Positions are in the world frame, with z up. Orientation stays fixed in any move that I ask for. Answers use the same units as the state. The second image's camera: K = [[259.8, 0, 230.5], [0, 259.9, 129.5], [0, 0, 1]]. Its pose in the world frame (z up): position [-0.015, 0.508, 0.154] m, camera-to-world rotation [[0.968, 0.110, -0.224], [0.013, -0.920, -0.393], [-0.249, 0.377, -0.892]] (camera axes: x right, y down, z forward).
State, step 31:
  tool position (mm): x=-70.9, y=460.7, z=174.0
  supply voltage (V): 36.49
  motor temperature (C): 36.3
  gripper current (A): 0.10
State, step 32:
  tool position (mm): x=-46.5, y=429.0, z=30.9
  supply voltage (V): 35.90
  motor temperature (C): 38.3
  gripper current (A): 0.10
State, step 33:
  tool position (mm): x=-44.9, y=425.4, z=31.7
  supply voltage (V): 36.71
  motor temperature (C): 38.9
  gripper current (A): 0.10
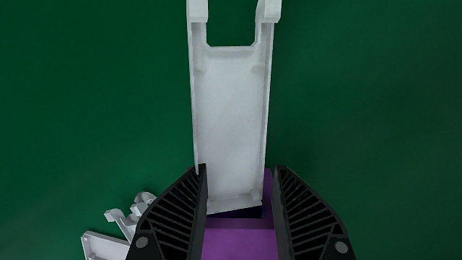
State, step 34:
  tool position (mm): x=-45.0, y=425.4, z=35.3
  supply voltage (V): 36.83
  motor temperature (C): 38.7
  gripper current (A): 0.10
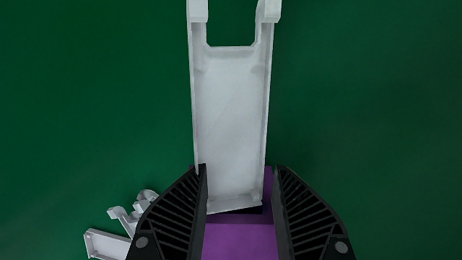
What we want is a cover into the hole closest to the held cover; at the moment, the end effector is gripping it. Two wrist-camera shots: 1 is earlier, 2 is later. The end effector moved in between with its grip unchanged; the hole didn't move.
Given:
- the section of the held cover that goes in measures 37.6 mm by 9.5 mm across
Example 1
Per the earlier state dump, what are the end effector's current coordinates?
x=-45.0, y=425.4, z=35.3

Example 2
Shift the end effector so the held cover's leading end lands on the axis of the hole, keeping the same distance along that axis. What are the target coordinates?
x=-45.7, y=425.4, z=32.7

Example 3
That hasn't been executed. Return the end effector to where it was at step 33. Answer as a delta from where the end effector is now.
x=0.1, y=0.0, z=-3.6
